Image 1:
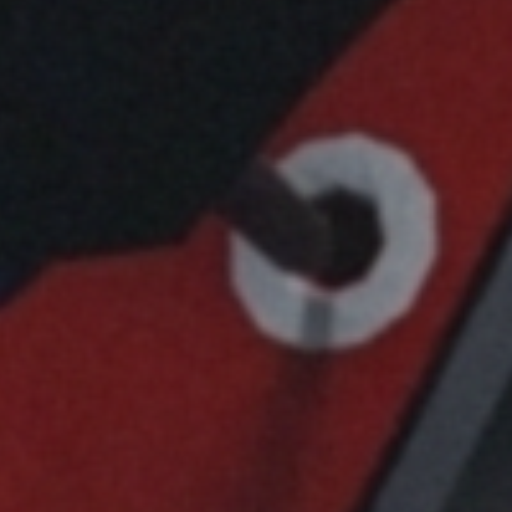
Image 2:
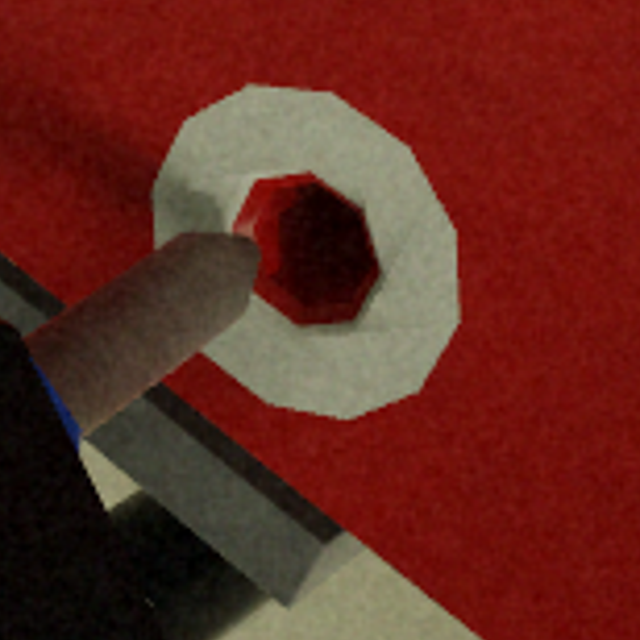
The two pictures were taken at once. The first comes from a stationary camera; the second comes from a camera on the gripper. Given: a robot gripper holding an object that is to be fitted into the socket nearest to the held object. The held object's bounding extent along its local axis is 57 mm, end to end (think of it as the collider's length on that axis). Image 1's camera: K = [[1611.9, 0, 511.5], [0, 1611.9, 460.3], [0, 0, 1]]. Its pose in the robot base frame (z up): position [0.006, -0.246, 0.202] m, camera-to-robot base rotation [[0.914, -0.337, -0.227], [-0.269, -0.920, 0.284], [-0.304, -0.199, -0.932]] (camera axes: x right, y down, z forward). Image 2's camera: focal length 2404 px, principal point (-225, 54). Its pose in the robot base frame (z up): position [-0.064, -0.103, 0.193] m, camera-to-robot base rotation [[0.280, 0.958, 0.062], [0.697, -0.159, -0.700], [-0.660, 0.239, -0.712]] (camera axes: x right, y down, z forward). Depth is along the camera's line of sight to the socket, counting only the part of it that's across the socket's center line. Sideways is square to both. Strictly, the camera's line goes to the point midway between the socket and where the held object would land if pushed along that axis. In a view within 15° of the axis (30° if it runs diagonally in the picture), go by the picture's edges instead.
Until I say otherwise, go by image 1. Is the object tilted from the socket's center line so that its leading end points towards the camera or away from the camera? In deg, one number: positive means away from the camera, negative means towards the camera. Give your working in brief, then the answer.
If it were straight, the object would be seen about 31° from end-on
It's seen about 31° from end-on
Its tail end leans 31 - 31 = 0°
So: 0
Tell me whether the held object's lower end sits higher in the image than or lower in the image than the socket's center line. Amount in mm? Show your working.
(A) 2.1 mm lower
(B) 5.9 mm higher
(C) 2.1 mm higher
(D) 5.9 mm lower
Leading end at (322, 263), socket at (332, 241)
Gap along the axis ≈ 1.6 mm
Pushed straight in, it lands at (329, 268)
Its miss has a component of 23.2 px down in the image
Scale that way ≈ 11.06 px/mm
Offset = 23.2 / 11.06 = 2.1 mm
So: A
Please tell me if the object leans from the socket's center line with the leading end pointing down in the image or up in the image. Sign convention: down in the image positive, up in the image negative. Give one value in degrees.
3
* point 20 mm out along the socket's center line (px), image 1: (228, 159)
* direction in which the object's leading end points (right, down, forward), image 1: [0.27, 0.24, 0.93]
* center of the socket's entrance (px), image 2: (298, 252)
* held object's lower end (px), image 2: (246, 250)
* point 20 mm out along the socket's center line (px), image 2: (107, 365)
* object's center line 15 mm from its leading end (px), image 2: (113, 344)
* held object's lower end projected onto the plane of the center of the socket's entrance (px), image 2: (260, 242)
